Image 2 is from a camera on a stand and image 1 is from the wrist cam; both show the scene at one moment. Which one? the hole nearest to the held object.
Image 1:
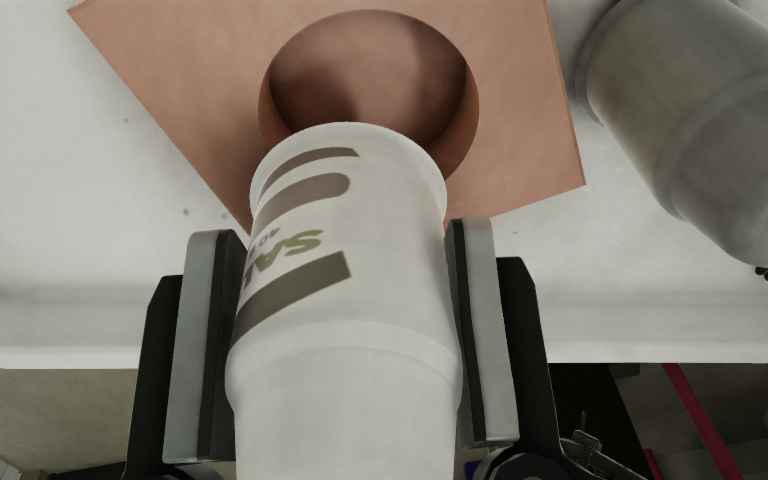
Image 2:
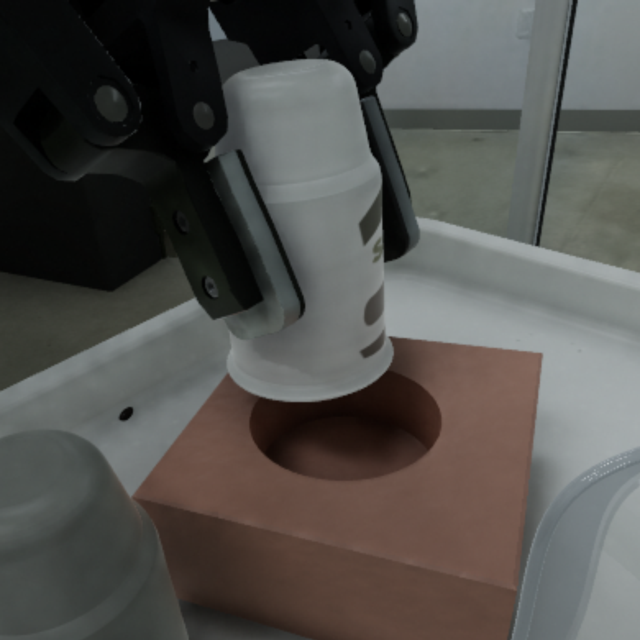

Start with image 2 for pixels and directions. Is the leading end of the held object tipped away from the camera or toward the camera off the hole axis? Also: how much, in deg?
toward, 1.1 degrees
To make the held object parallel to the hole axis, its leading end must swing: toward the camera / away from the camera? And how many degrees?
away, 1.1 degrees
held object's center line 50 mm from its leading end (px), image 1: (347, 395)
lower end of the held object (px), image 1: (349, 202)
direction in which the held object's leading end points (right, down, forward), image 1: [-0.04, -0.69, 0.72]
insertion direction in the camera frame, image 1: [-0.04, -0.67, 0.74]
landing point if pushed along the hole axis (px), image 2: (311, 385)
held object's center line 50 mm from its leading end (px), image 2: (292, 174)
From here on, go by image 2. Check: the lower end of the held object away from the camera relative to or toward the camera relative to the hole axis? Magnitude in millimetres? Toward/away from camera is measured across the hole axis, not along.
away, 14 mm
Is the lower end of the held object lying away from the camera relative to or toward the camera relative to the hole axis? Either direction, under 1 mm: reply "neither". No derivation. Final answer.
away
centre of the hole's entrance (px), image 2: (343, 415)
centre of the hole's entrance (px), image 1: (369, 122)
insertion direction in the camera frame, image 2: [0.11, 0.82, 0.57]
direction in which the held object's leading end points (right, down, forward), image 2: [0.13, 0.83, 0.55]
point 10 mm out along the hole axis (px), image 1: (370, 146)
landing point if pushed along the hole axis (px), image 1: (349, 180)
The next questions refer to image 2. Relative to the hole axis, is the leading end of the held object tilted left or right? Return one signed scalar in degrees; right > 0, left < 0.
1.2
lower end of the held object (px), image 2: (309, 360)
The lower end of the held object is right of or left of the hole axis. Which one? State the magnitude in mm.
left, 8 mm
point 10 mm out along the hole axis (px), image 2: (342, 384)
